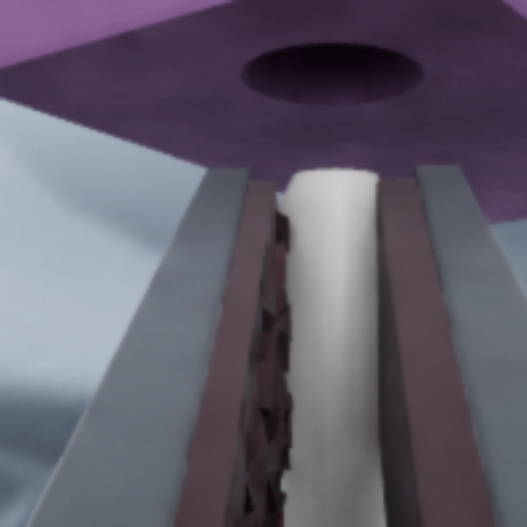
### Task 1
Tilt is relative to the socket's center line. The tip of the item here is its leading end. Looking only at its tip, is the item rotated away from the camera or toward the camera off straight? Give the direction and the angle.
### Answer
Toward the camera, 6.5°
